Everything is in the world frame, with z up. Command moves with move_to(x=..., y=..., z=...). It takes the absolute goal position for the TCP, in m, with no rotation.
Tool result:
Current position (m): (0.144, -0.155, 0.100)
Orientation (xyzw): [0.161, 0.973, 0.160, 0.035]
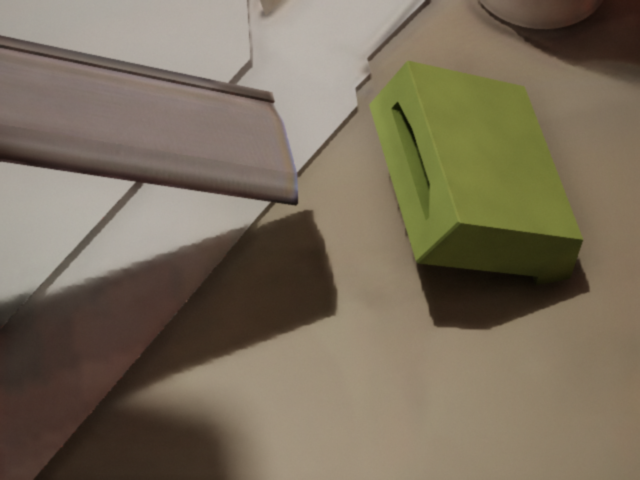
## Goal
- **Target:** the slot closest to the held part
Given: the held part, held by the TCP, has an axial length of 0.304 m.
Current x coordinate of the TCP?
0.144 m
